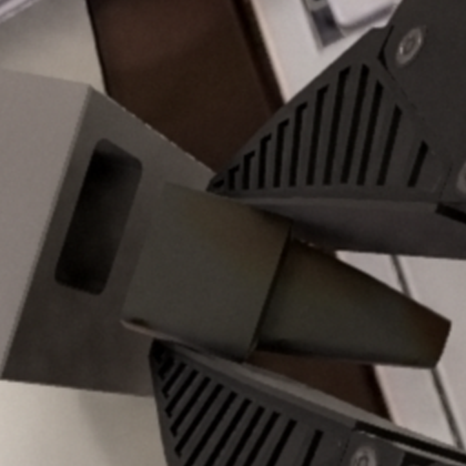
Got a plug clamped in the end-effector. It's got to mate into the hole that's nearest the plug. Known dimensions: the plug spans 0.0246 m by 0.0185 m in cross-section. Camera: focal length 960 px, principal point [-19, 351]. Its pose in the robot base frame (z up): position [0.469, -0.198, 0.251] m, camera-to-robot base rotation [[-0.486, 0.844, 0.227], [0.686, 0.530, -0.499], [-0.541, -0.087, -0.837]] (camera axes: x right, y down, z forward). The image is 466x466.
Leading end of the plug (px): [146, 257]
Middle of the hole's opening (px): [100, 220]
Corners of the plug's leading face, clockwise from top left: [166, 176], [170, 201], [127, 329], [118, 319]
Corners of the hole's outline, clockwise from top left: [98, 133], [145, 163], [102, 298], [50, 282]
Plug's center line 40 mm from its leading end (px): [381, 327]
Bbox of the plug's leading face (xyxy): [118, 176, 170, 329]
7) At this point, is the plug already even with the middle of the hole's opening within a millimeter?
No
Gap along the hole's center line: 11 mm
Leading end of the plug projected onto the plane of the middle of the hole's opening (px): [92, 242]
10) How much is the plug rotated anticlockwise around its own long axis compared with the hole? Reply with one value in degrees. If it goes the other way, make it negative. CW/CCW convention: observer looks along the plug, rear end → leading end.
-5
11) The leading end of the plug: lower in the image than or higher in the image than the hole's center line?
Lower
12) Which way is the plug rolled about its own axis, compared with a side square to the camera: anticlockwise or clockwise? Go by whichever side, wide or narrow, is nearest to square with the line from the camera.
Clockwise
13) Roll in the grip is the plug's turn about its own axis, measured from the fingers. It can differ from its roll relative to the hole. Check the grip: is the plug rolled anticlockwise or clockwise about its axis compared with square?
Clockwise
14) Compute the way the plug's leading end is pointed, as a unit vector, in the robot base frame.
[0.24, -0.91, 0.33]
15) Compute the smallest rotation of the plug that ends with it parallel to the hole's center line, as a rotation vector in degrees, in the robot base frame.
[19, 5, 0]
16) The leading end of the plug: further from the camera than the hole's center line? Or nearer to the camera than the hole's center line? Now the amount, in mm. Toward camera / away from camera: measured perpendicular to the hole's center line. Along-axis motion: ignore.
0 mm
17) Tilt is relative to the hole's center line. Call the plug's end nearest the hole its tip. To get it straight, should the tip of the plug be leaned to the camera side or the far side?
Lean it 19° to the far side.
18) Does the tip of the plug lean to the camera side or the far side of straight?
It leans to the camera side, by 19°.
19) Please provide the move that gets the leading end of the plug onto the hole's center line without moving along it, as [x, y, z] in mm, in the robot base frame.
[-3.9, -1.0, -0.2]
